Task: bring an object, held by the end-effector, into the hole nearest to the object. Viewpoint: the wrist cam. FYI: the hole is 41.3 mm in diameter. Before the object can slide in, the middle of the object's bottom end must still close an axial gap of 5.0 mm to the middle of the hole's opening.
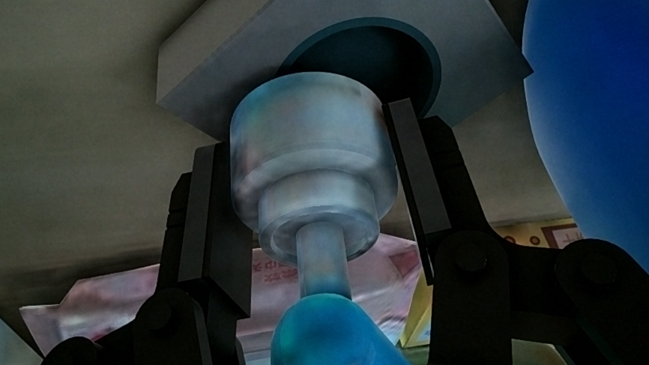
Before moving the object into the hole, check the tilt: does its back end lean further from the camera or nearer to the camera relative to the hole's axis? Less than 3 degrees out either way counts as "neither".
neither
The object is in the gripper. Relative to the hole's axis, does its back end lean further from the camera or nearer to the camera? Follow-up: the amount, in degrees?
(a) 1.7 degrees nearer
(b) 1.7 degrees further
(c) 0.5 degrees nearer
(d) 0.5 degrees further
b
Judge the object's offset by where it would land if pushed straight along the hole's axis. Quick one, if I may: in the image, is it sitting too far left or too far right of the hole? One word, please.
left
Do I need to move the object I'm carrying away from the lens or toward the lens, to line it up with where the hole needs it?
I need to move it toward the lens.
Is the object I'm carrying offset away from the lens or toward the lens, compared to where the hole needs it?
It's offset away from the lens.
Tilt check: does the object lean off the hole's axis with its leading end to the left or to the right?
right
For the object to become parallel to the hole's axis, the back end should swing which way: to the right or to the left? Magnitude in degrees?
right, 7.3 degrees
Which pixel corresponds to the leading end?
(309, 130)
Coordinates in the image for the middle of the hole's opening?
(357, 95)
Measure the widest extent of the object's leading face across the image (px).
157 px
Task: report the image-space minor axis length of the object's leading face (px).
107 px
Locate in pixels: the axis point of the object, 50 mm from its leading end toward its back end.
(326, 320)
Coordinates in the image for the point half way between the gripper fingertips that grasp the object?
(313, 162)
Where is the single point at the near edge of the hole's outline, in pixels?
(340, 30)
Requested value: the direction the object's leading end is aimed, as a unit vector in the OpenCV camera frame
[-0.09, -0.75, 0.65]
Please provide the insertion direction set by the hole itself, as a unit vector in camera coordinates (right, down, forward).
[-0.21, -0.70, 0.68]
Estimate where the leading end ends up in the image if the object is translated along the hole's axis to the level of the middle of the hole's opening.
(306, 118)
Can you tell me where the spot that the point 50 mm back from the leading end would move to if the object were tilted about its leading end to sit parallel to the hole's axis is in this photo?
(356, 309)
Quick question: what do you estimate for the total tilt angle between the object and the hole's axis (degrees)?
7.5 degrees
